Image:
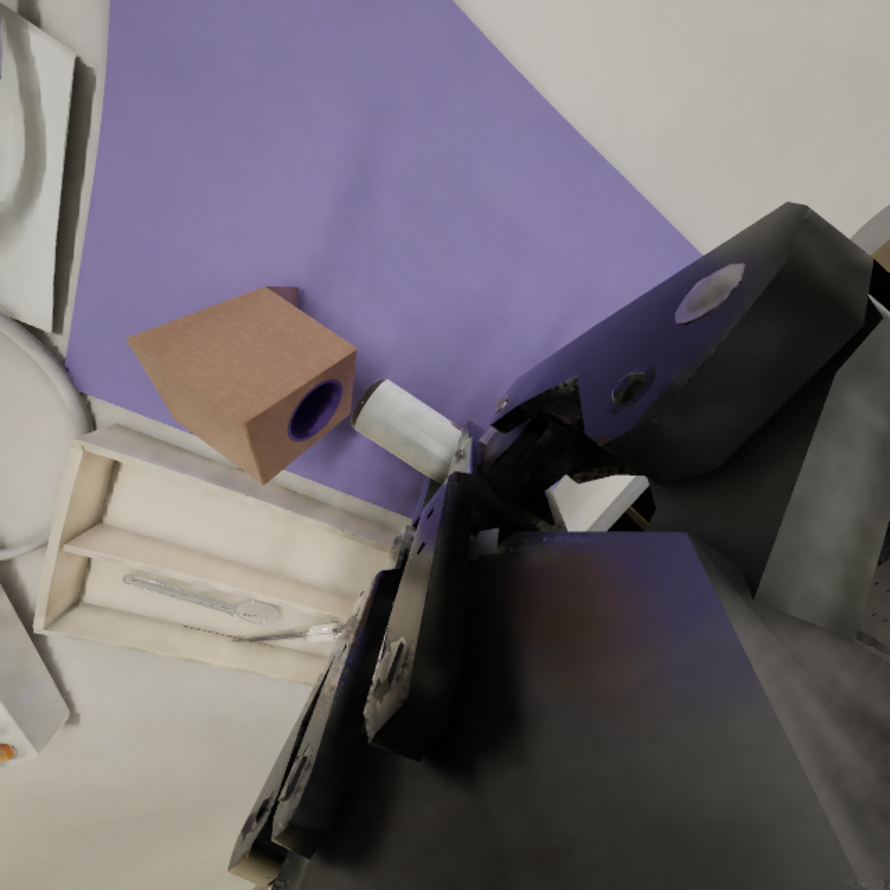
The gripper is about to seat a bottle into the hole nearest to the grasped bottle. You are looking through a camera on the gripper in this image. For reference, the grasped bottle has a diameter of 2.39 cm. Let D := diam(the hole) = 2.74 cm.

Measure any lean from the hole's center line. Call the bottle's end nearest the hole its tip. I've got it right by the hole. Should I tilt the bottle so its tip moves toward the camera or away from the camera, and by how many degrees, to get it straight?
Tip away from the camera, 8°
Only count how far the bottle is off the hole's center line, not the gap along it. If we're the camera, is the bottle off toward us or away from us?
toward us
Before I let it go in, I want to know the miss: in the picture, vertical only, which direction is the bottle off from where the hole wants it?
Up
